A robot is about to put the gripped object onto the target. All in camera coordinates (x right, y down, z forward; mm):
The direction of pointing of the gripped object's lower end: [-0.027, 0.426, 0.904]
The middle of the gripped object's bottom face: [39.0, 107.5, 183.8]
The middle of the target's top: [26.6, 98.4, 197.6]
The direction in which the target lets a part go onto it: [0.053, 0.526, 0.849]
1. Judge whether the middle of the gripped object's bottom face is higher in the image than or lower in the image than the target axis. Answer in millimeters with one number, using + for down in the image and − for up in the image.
+15
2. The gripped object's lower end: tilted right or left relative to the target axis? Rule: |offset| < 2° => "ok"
Left
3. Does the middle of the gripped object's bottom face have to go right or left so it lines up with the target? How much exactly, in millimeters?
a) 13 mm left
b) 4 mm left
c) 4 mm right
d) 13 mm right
a
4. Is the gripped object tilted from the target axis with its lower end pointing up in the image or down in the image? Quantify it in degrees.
Up, 7°
